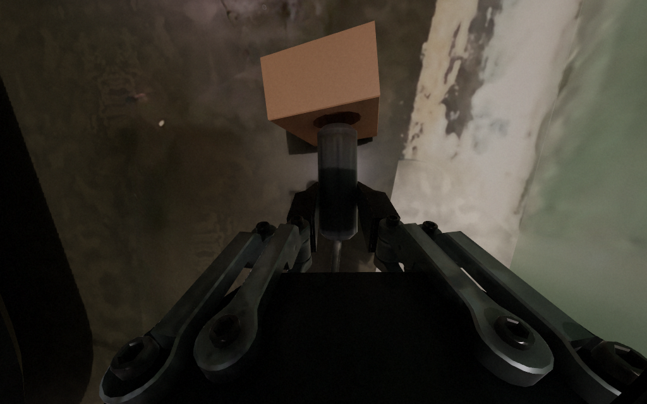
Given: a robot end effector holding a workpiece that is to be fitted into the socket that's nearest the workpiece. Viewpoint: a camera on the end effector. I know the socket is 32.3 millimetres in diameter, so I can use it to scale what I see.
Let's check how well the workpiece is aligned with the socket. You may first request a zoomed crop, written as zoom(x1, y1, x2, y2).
zoom(230, 50, 460, 280)
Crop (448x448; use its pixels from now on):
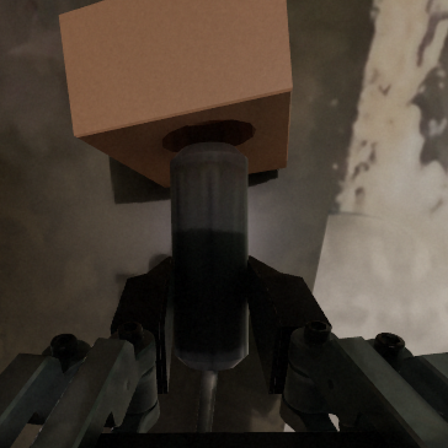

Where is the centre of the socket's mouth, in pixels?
[208, 138]

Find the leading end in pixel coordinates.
[208, 149]

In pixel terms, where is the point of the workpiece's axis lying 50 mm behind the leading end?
[208, 290]

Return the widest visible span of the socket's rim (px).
96 px

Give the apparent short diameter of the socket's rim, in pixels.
31 px

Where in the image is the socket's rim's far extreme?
[209, 152]

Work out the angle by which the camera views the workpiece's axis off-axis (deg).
75°

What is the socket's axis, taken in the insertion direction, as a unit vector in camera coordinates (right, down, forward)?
[-0.10, -0.99, -0.09]

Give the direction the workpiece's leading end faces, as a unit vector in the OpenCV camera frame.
[0.00, -0.99, -0.11]

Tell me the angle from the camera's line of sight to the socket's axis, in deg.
72°

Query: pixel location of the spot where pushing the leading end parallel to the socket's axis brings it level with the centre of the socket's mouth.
[208, 143]

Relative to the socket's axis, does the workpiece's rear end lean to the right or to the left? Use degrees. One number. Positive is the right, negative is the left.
-6

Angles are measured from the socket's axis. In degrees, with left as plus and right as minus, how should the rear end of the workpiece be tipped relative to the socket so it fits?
-6°

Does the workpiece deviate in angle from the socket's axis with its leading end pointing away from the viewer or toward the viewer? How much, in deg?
toward, 1°

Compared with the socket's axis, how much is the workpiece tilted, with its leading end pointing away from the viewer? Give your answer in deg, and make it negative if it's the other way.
-1

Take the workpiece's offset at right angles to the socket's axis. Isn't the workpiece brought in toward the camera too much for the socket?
No

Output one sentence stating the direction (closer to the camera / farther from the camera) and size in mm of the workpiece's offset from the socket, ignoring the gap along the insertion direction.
The workpiece is 4.9 mm farther from the camera.
